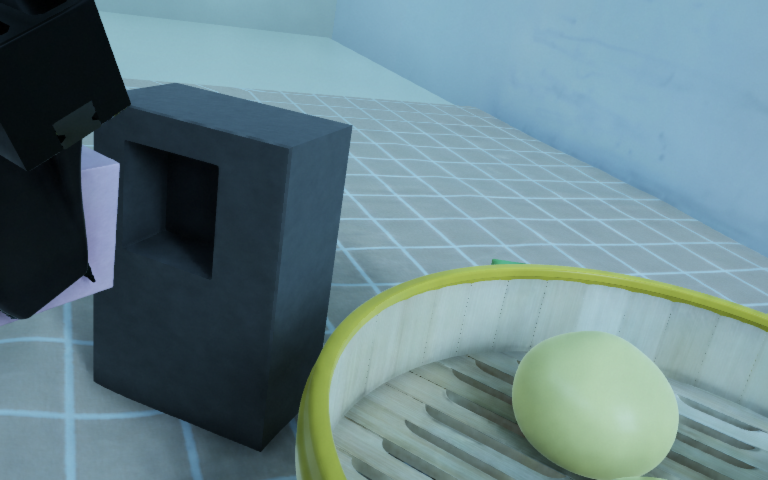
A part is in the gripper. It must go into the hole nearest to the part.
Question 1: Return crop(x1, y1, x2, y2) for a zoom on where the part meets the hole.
crop(0, 0, 390, 390)
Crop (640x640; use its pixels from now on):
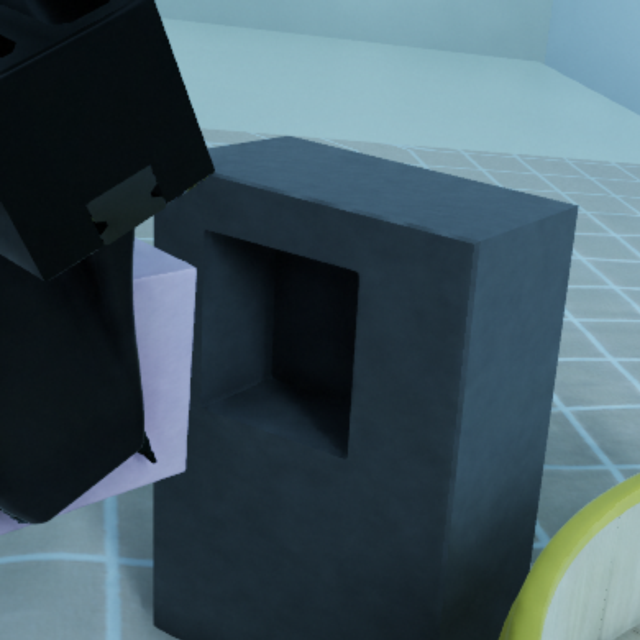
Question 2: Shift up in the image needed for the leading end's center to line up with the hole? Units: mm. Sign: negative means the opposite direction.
-11.0
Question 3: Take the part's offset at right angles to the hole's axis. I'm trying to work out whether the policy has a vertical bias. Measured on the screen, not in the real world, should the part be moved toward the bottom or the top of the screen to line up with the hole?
Bottom
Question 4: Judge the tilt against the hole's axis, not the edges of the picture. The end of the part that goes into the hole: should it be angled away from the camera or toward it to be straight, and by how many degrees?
Away from the camera, 9°
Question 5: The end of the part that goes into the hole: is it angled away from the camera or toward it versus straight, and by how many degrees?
Toward the camera, 9°
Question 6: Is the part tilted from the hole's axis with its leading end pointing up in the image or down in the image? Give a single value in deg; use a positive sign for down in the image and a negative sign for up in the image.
6
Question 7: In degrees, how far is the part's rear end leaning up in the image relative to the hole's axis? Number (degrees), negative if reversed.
6
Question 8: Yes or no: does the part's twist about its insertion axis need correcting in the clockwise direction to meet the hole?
No
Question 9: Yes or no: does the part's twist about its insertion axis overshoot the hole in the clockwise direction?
Yes
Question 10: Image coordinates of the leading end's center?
[127, 336]
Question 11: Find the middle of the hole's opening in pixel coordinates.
[276, 345]
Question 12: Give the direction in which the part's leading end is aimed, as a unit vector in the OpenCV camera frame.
[0.53, -0.23, 0.82]
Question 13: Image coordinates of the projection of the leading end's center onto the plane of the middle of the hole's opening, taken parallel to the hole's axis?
[260, 292]
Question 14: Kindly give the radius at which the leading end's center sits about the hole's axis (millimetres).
11.2 mm
